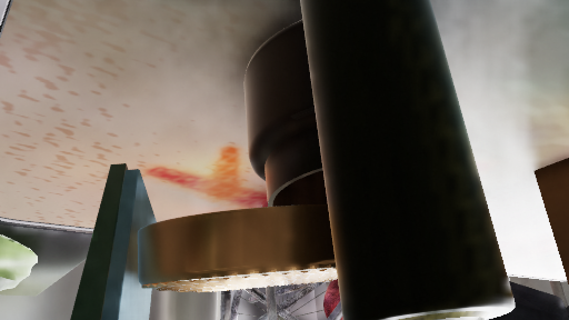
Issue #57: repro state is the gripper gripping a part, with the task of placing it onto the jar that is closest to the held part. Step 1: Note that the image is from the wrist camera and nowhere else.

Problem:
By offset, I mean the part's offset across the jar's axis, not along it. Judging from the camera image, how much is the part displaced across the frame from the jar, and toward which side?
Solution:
24.5 mm toward the left

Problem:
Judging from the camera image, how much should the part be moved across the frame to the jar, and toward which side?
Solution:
24.5 mm toward the right

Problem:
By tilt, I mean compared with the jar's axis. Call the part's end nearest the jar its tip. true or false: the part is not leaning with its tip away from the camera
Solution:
true

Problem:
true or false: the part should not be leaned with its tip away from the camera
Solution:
false

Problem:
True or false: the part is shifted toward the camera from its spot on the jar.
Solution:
True

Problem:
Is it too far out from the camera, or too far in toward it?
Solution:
Too far in toward the camera, 8.8 mm.

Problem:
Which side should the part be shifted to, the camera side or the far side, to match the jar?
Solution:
The far side, 8.8 mm.
